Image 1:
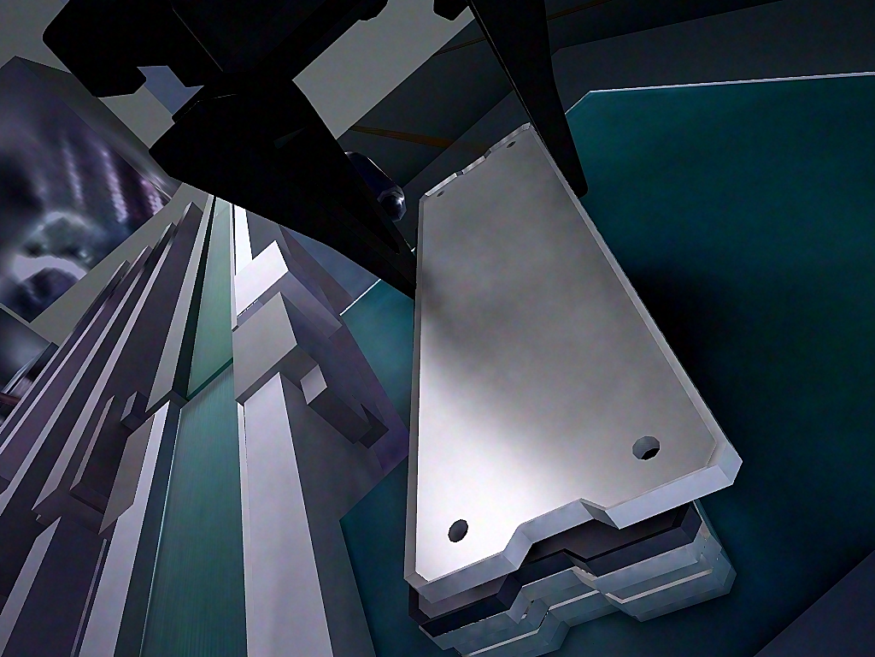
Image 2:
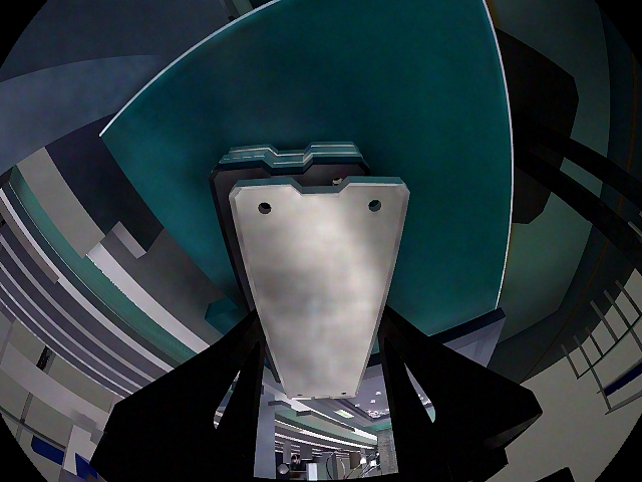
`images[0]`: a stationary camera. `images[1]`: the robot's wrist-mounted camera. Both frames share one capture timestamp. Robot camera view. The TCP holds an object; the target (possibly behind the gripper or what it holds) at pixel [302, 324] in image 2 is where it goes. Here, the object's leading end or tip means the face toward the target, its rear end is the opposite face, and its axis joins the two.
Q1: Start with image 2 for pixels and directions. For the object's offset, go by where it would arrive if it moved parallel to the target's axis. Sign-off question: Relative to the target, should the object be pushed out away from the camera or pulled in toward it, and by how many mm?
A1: In toward the camera, 2.1 mm

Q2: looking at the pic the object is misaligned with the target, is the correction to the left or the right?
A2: to the left
